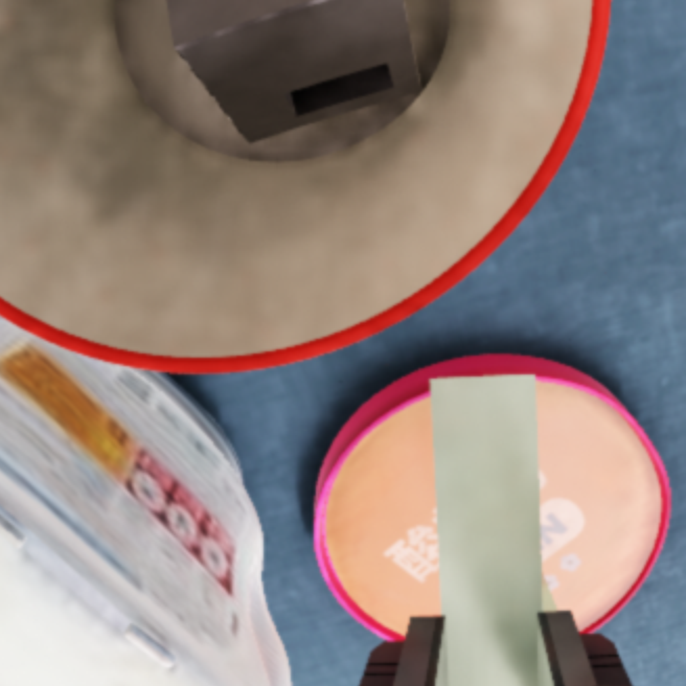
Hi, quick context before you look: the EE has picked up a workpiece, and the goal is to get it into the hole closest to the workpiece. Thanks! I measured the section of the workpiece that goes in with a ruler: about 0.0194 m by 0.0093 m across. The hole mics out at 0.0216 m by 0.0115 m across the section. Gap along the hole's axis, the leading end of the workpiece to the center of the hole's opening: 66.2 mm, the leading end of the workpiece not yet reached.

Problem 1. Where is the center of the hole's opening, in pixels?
x=340, y=90
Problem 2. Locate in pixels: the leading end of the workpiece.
x=483, y=376
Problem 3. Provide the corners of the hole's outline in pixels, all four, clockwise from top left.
x=283, y=94, x=387, y=63, x=394, y=87, x=296, y=116
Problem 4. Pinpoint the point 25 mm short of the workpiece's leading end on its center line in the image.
x=488, y=506
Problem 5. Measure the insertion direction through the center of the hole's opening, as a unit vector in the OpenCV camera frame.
[-0.26, -0.96, -0.03]
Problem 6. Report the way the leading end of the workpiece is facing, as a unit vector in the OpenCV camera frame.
[-0.04, -0.99, -0.14]
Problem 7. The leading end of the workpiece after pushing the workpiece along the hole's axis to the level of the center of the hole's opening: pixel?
x=397, y=72
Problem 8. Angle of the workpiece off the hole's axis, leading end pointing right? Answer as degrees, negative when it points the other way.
+12.8
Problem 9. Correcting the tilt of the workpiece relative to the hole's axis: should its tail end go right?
yes
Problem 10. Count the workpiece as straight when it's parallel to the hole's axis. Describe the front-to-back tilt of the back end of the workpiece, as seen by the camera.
Leaning away from the camera
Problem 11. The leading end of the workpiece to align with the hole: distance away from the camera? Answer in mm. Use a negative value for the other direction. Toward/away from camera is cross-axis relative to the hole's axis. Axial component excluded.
+0.7
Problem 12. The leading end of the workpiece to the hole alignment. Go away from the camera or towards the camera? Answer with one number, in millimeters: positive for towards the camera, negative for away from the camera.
-0.7
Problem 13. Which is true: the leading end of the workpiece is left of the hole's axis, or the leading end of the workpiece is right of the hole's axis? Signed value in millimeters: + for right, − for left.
+12.3
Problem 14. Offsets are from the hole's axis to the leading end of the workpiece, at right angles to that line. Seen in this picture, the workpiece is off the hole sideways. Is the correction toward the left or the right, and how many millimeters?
Toward the left, 12.3 mm
